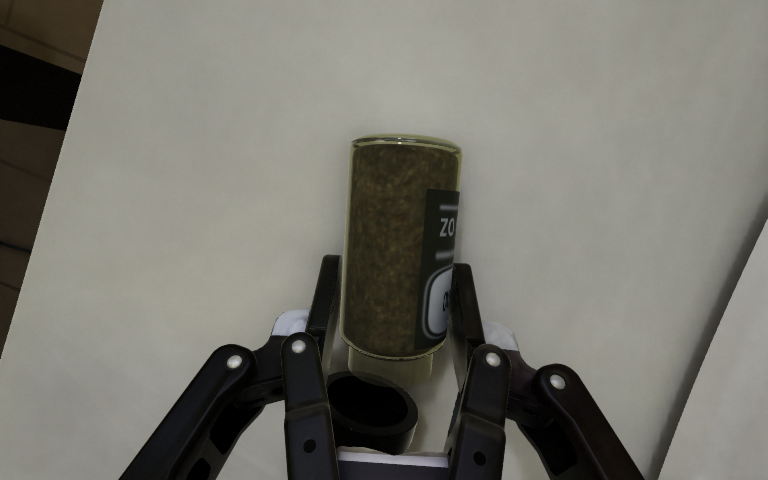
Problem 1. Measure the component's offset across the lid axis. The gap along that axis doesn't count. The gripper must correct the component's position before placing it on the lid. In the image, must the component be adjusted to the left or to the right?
To the left
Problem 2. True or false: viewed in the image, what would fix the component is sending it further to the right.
False
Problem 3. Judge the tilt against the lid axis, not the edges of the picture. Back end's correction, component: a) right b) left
a
